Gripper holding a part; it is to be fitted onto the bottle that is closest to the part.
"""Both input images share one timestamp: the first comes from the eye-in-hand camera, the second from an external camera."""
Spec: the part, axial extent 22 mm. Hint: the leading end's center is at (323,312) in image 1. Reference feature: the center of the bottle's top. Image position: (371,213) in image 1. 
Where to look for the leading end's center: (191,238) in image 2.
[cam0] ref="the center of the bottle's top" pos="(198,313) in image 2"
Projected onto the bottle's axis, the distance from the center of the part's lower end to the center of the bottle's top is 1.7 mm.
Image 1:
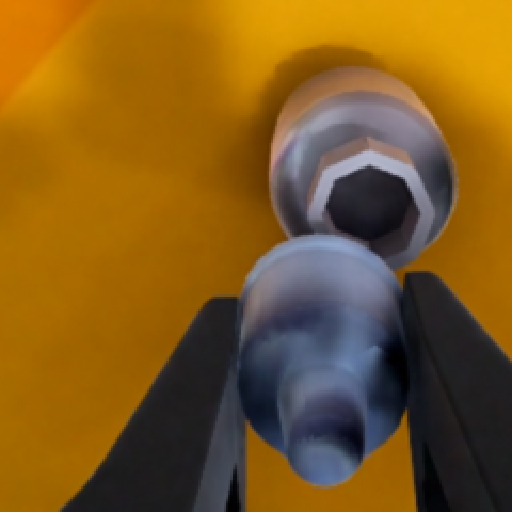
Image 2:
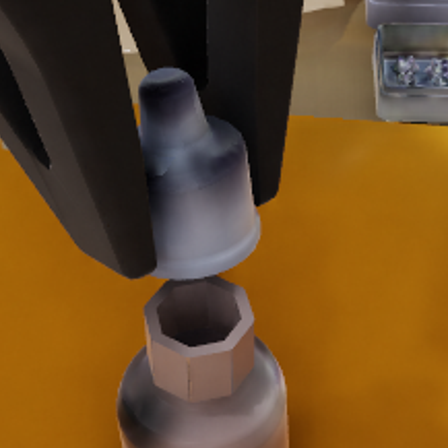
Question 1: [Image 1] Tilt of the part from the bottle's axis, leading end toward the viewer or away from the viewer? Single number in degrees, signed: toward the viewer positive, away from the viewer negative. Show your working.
If it were straight, the part would be seen about 19° from end-on
It's seen about 30° from end-on
Its back end leans 30 - 19 = 11° away from the viewer, so its leading end points toward the viewer
=> 11
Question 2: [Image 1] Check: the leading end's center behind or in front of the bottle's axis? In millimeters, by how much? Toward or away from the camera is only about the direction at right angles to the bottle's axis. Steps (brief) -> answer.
Image 1: leading end at (323,312), bottle at (371,213)
Image 2: leading end at (191,238), bottle at (198,313)
Let g be the gap along the axis, d the offset away from image 1's camera, and s the offset to the right in image 1
s ≈ -5.8 mm
In image 1 it looks 8.3 mm out along the axis: 0.24 g + 0.96 d + 0.1 s = 8.3
In image 2 it looks 9.1 mm out along the axis: 0.65 g + 0.61 d - 0.45 s = 9.1
Solving: g = 1.7 mm, d = 8.8 mm
=> behind, 8.8 mm
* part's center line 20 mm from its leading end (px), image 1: (326,443)
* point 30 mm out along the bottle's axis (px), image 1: (392,316)
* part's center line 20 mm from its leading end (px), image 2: (166,92)
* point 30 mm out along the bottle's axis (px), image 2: (190,110)
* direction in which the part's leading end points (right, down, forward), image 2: [0.10, 0.82, 0.56]
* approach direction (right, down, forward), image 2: [-0.01, 0.72, 0.69]
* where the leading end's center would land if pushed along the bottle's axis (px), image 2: (191,247)
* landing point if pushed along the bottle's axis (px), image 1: (323,306)
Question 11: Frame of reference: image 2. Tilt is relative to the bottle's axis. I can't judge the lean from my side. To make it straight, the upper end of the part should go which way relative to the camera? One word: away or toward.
toward
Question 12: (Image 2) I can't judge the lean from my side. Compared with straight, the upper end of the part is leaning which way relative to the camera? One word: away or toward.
away
